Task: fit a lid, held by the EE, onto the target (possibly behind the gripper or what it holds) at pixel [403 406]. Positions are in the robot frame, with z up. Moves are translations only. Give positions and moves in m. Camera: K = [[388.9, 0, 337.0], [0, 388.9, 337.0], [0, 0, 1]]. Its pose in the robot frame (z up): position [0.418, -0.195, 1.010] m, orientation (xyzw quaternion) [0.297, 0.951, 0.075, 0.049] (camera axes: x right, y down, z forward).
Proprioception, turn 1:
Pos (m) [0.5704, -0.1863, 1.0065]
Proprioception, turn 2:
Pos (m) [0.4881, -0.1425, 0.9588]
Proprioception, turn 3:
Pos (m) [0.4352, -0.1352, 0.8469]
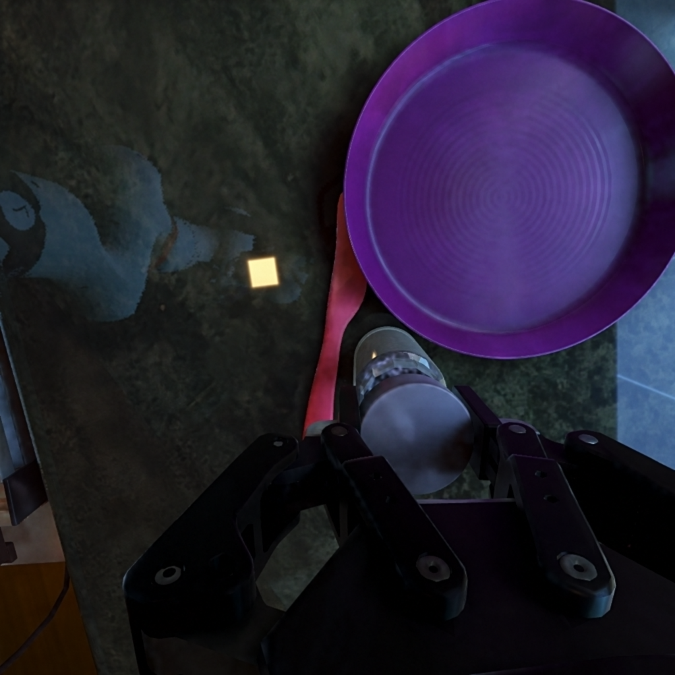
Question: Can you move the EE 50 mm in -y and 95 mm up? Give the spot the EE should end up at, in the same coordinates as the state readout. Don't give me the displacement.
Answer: [0.4352, -0.1852, 0.9419]
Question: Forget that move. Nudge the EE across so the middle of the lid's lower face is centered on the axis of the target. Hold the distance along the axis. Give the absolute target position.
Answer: [0.4334, -0.1402, 0.8469]
